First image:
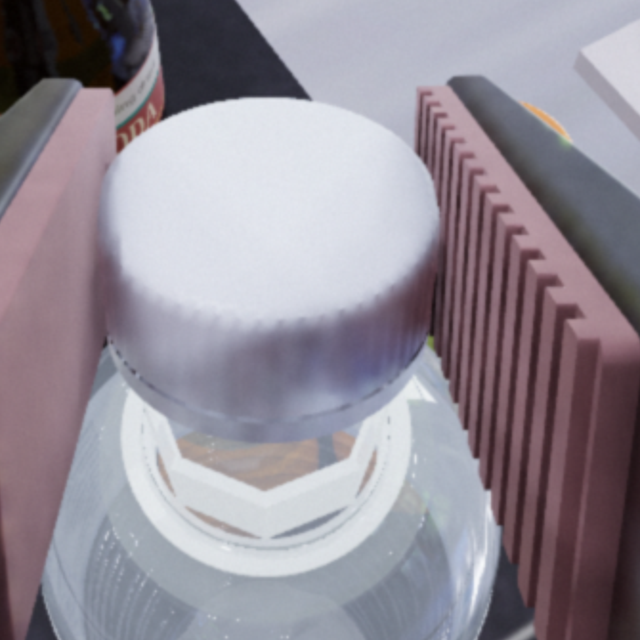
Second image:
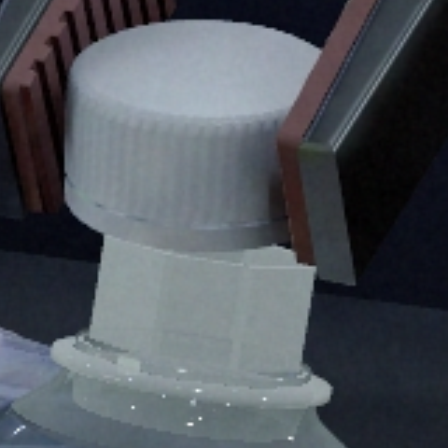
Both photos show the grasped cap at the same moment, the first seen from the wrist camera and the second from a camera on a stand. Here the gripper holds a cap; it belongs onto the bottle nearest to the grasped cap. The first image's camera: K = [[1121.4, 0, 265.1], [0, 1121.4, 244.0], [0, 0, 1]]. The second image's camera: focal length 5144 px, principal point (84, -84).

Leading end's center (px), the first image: (267, 313)
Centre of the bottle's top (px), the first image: (265, 379)
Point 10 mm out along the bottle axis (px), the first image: (265, 337)
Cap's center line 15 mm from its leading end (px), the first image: (267, 191)
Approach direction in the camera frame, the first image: [0.00, 0.48, 0.88]
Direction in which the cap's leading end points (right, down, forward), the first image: [0.00, 0.73, 0.68]
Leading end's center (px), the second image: (202, 194)
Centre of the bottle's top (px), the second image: (210, 246)
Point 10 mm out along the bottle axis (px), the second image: (224, 157)
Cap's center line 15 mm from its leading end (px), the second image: (205, 68)
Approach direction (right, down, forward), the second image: [-0.15, 0.99, 0.07]
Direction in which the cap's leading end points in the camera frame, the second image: [-0.01, 0.93, 0.36]
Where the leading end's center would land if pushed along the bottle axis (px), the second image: (194, 248)
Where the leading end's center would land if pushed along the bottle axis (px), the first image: (267, 339)
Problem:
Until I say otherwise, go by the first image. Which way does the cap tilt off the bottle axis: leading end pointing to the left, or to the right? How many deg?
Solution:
Left, 0.4°
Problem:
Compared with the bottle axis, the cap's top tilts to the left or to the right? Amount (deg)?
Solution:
Right, 0.4°
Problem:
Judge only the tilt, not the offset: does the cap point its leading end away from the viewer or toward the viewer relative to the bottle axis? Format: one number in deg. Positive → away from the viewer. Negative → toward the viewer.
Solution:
-18.3
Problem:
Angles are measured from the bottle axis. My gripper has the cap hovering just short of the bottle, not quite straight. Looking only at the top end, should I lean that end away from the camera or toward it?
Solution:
Toward the camera.
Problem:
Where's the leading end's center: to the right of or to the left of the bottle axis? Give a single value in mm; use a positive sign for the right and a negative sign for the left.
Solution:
0.2
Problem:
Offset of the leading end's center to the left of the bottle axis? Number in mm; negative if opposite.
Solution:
-0.2
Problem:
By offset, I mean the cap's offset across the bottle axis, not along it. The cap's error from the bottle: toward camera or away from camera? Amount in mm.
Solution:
Away from camera, 4.2 mm.
